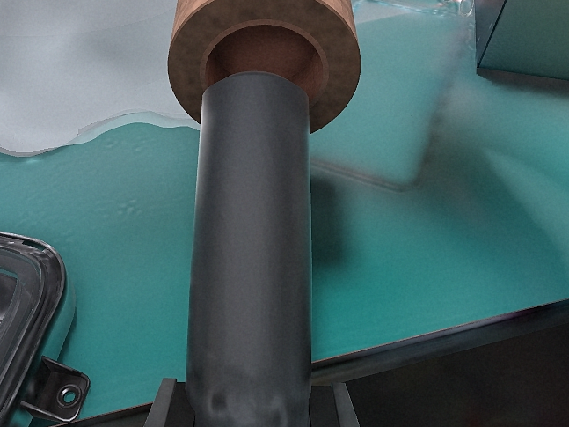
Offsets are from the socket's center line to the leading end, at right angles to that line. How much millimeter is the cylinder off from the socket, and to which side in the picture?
2.9 mm to the left
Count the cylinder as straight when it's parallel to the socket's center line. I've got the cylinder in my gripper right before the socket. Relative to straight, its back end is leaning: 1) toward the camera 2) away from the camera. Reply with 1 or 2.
2
